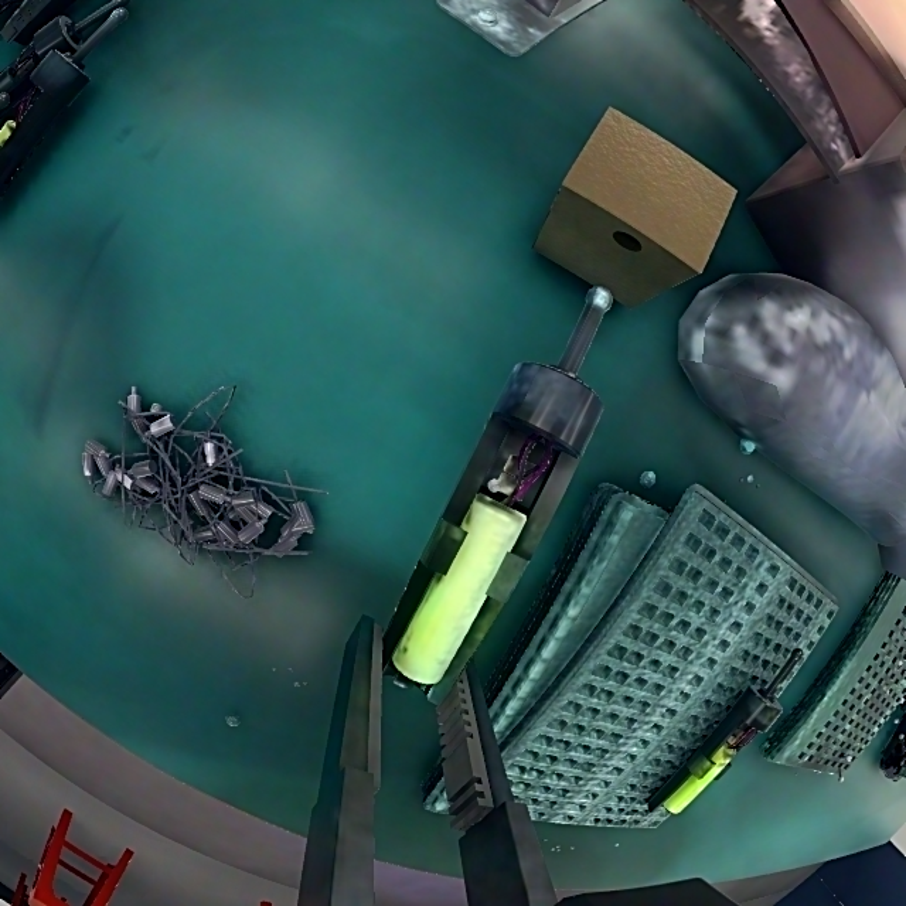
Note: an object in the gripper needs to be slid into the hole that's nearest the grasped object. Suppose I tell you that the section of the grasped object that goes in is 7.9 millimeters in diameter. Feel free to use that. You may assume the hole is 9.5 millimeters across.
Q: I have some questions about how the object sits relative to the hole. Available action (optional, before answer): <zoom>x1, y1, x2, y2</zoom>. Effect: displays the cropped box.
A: <zoom>550, 180, 760, 390</zoom>
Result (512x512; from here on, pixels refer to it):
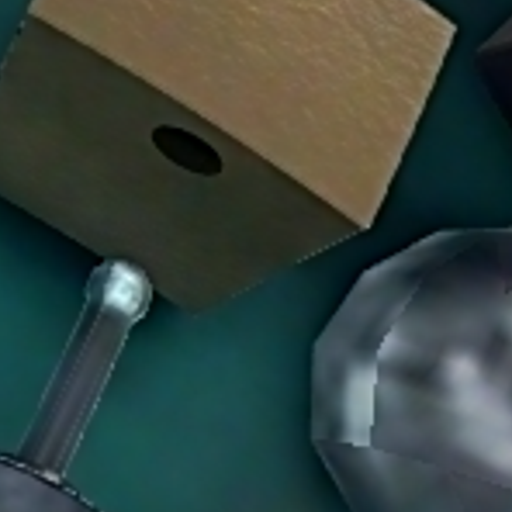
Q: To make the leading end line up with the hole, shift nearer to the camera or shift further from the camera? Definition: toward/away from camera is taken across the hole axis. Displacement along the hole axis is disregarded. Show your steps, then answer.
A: Leading end at [129, 267], hole at [186, 150]
Gap along the axis ≈ 15.2 mm
Pushed straight in, it lands at [182, 168]
Its miss has a component of 17.0 px further from the camera
Scale that way ≈ 3.57 px/mm
Offset = 17.0 / 3.57 = 4.8 mm
Answer: Nearer
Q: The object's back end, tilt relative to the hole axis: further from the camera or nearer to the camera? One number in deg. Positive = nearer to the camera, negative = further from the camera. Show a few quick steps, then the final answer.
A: If it were straight, the object would be seen about 70° from end-on
It's seen about 61° from end-on
Its back end leans 70 - 61 = 9° nearer to the camera, so its leading end points further from the camera
Answer: 9
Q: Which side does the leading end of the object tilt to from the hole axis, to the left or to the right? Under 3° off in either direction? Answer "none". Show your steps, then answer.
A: Leading end at [129, 267]
30 mm back along its center line: [31, 484]
If it were straight, that would be at [10, 482]
The difference has a component of 18.1 px to the right
At about 8.91 px/mm, that's 18.1 / 8.91 = 2.0 mm
Its back end leans asin(2.0 / 30) = 4° that way, so its leading end points to the left
Answer: Left
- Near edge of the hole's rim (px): [195, 135]
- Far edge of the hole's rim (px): [179, 165]
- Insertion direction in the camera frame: [0.49, -0.86, -0.11]
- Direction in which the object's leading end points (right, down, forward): [0.45, -0.89, 0.04]
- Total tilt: 9°
